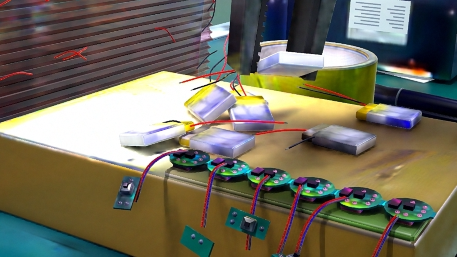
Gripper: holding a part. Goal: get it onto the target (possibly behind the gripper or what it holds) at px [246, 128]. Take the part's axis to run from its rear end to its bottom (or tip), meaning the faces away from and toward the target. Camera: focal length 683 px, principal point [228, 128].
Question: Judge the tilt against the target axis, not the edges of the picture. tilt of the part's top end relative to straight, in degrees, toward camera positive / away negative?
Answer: -24°
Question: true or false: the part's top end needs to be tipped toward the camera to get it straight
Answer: true
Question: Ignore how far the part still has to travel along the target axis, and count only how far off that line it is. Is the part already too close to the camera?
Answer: Yes
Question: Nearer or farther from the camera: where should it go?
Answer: farther
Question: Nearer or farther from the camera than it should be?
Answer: nearer
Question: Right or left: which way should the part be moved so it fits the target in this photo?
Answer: right
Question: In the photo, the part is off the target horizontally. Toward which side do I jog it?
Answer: The right side
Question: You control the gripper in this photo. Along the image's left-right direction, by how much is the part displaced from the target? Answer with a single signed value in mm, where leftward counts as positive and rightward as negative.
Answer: +4.0 mm
